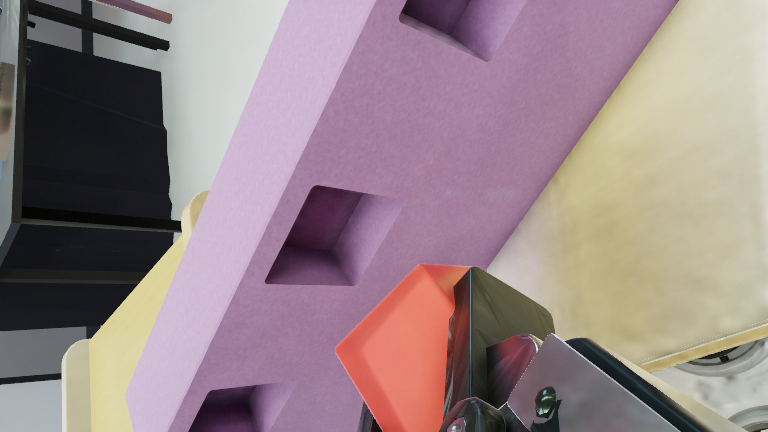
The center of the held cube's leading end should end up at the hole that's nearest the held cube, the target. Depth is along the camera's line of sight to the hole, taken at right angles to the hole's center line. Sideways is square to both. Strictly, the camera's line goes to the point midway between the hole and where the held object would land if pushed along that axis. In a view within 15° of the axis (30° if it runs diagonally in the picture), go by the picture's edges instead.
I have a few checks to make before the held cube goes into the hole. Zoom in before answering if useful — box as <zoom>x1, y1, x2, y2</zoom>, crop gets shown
<zoom>230, 82, 580, 432</zoom>
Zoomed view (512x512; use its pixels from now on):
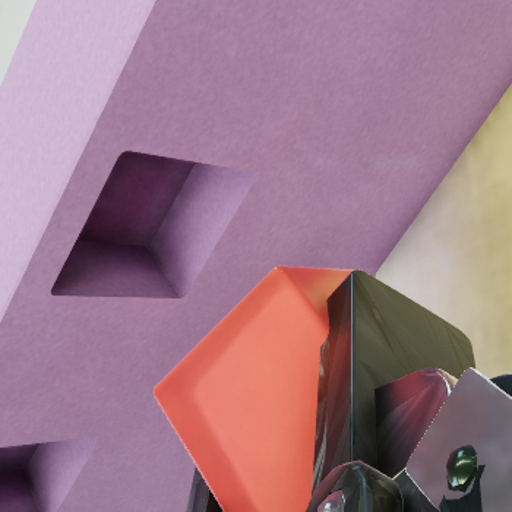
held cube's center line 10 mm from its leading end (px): [296, 376]
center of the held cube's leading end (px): [260, 325]

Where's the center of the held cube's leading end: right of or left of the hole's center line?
right
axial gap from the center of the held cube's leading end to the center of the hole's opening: 29 mm
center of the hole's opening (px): [156, 232]

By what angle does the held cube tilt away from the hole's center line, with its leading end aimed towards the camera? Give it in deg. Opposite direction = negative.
13

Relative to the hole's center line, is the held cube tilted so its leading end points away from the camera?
no
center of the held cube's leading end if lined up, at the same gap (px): [233, 345]
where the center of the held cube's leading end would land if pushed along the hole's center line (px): [180, 215]
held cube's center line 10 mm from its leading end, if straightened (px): [293, 371]
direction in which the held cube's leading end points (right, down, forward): [-0.54, -0.72, 0.45]

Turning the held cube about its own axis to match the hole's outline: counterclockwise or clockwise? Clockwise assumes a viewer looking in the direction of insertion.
counterclockwise

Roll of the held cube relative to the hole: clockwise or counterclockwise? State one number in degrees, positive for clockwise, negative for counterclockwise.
10

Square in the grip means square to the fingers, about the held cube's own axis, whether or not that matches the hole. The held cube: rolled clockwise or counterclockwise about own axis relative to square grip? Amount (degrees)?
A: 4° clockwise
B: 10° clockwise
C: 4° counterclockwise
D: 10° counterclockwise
B
